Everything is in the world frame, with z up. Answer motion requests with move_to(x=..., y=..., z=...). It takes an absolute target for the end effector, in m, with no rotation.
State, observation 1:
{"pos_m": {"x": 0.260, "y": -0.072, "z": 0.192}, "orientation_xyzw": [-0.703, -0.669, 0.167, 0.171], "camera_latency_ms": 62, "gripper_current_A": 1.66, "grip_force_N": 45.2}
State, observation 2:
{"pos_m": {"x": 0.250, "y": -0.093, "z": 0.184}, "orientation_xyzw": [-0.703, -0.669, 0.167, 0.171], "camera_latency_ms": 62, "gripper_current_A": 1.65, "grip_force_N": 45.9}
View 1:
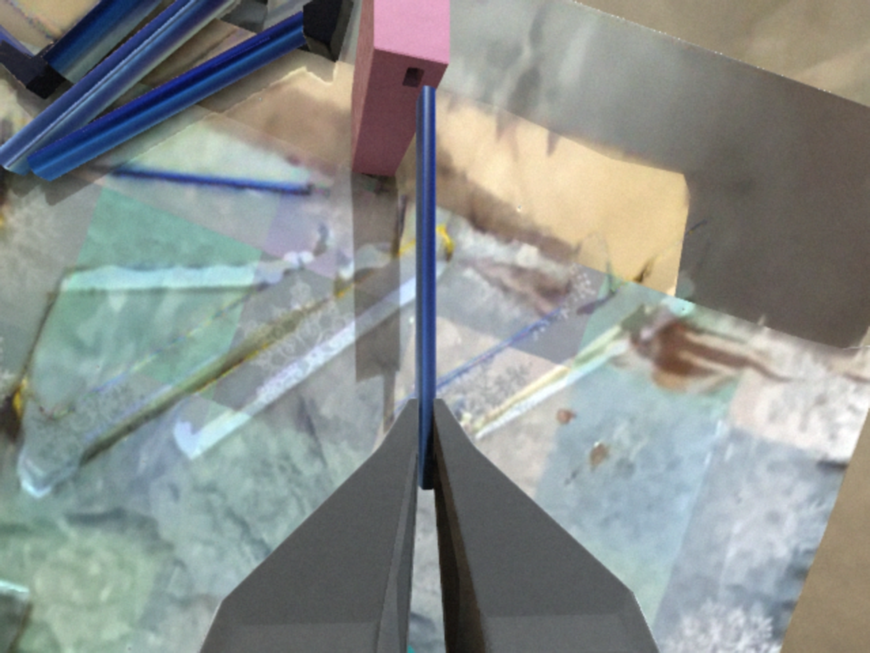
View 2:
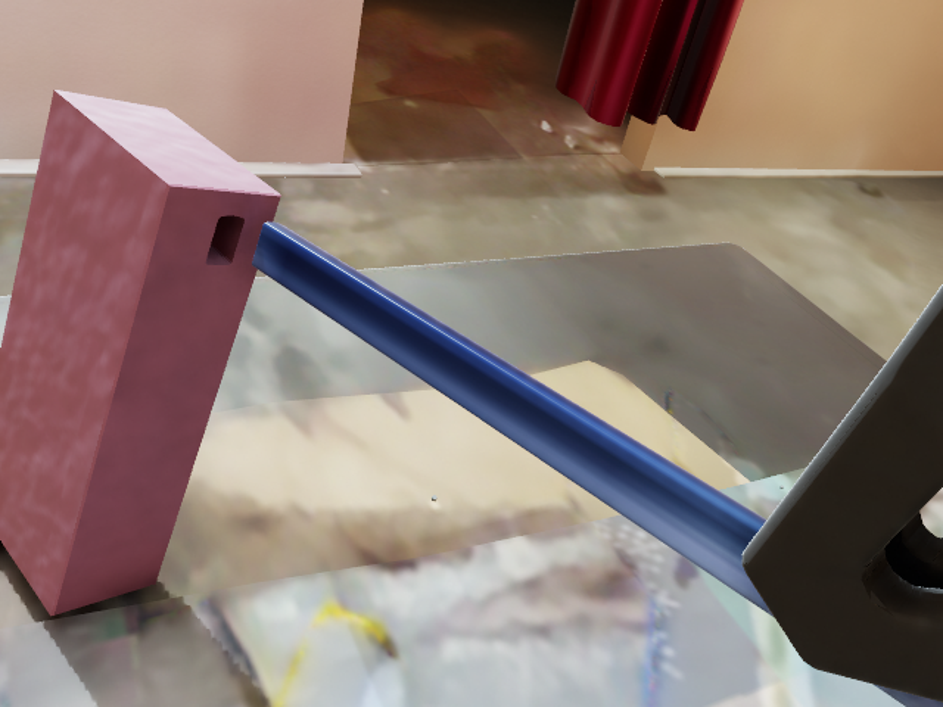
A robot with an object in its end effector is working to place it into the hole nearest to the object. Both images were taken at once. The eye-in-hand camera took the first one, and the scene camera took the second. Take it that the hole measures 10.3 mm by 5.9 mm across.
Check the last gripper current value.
1.65 A
